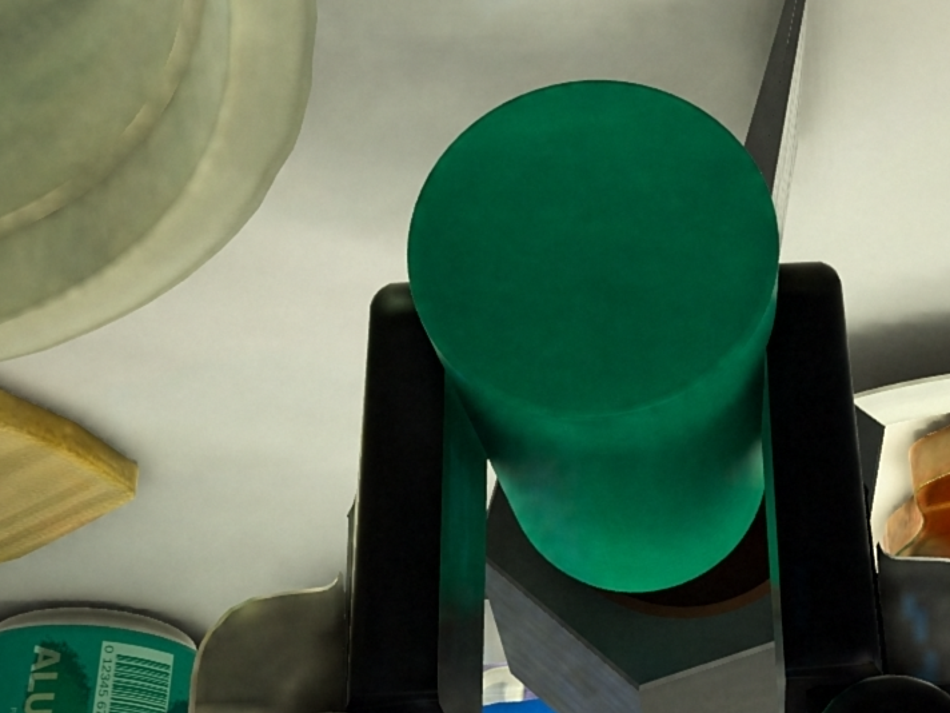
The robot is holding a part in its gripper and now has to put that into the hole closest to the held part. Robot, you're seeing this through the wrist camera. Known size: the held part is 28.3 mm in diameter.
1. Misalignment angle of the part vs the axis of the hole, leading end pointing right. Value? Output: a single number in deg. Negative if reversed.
+1
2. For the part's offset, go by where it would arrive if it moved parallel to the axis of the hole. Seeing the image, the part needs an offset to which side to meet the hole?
The right
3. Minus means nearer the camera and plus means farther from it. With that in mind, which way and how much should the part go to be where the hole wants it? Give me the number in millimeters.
+3.5 mm
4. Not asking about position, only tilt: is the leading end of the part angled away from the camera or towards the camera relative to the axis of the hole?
Away
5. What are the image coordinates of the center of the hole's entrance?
[685, 485]
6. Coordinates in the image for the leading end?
[637, 466]
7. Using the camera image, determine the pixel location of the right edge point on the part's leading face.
[766, 457]
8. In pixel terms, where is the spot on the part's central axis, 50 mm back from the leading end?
[602, 289]
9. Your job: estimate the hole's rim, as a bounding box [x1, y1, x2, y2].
[554, 374, 814, 605]
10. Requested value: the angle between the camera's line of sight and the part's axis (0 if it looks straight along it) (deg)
17°
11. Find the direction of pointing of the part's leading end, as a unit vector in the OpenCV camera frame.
[-0.01, 0.33, 0.94]
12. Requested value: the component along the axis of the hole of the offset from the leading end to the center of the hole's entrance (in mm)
12.3 mm
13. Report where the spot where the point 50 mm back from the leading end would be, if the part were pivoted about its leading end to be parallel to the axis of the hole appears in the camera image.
[613, 189]
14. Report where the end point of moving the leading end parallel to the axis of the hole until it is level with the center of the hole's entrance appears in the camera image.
[641, 515]
